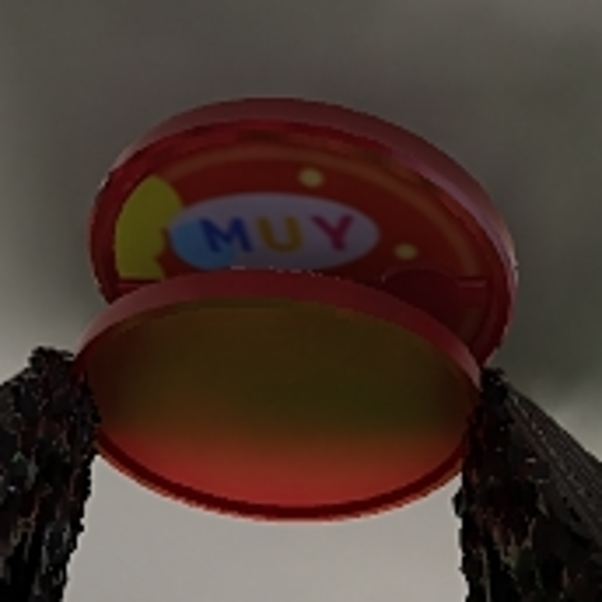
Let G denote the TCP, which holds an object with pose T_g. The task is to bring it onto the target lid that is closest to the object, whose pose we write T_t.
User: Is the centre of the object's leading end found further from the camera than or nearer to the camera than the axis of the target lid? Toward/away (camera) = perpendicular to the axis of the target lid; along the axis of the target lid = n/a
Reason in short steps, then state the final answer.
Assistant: Leading end at (276, 402), target lid at (293, 299)
Gap along the axis ≈ 5.3 mm
Pushed straight on, it lands at (284, 368)
Its miss has a component of 68.9 px further from the camera
Scale that way ≈ 4.98 px/mm
Offset = 68.9 / 4.98 = 13.8 mm
Answer: Further

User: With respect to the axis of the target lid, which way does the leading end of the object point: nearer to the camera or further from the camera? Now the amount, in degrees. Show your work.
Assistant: If it were straight, the object would be seen about 58° from end-on
It's seen about 56° from end-on
Its back end leans 58 - 56 = 2° nearer to the camera, so its leading end points further from the camera
Answer: Further, 2°

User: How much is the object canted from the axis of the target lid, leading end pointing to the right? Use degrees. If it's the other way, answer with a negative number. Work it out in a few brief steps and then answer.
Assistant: Leading end at (276, 402)
10 mm back along its center line: (269, 473)
If it were straight, that would be at (260, 472)
The difference has a component of 9.5 px to the right
At about 8.78 px/mm, that's 9.5 / 8.78 = 1.1 mm
Its back end leans asin(1.1 / 10) = 6° that way, so its leading end points to the left
Answer: -6

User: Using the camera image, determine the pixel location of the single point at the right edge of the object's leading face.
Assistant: (474, 424)

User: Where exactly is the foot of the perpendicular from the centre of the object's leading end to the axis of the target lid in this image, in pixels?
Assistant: (285, 335)

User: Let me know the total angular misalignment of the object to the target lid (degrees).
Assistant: 6°
